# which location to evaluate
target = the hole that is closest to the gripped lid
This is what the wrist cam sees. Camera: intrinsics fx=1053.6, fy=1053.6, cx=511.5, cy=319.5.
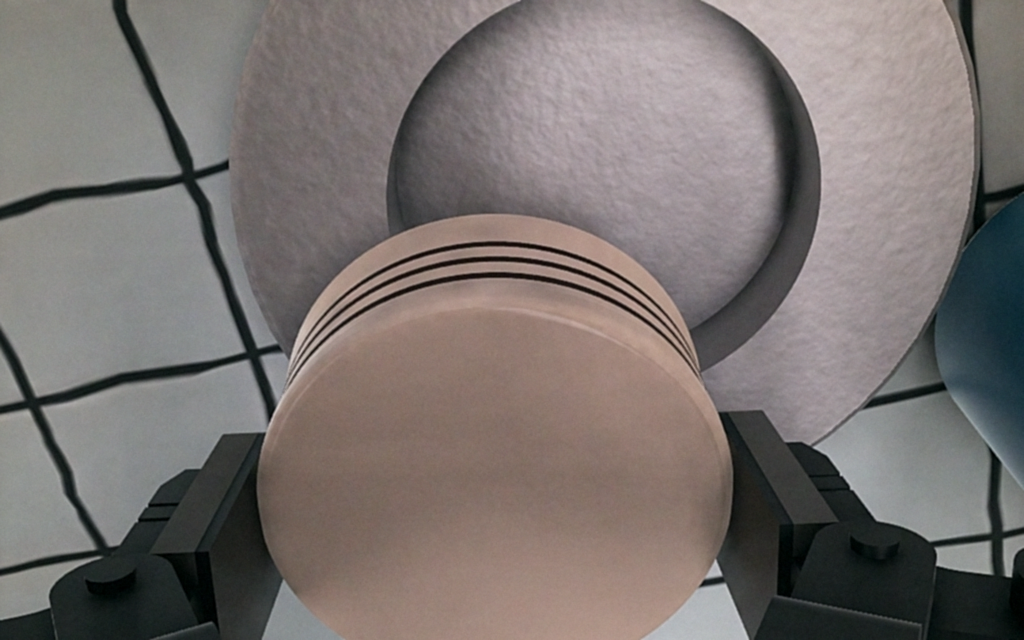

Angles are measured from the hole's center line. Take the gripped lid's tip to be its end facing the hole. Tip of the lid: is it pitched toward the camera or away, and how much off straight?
Toward, 4°
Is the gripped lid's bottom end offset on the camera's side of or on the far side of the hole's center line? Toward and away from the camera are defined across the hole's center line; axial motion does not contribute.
Far side
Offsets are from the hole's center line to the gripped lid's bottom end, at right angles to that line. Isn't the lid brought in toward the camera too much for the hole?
No
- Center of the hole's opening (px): [603, 207]
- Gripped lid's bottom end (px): [494, 403]
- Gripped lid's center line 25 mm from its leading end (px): [496, 505]
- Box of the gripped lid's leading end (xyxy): [288, 213, 697, 562]
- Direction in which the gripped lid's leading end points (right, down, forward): [-0.02, -0.47, 0.88]
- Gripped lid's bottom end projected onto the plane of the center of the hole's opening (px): [495, 363]
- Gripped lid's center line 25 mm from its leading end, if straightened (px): [491, 495]
